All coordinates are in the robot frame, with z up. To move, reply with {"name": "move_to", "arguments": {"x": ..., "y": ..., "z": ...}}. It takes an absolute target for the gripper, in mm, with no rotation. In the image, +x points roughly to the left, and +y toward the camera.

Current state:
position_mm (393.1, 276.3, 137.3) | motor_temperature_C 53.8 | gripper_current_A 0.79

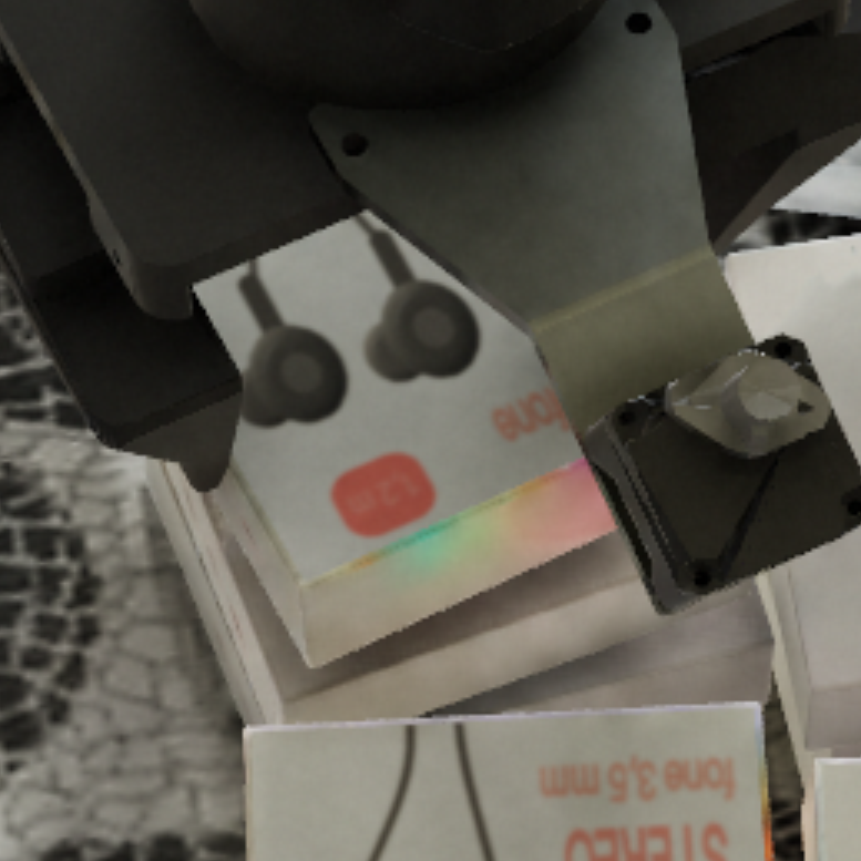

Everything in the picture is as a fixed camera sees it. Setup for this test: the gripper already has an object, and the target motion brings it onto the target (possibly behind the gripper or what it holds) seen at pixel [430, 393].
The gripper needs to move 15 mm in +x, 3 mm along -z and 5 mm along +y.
{"name": "move_to", "arguments": {"x": 408.1, "y": 281.3, "z": 134.3}}

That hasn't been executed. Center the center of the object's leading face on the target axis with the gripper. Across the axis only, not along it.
{"name": "move_to", "arguments": {"x": 392.9, "y": 276.4, "z": 137.3}}
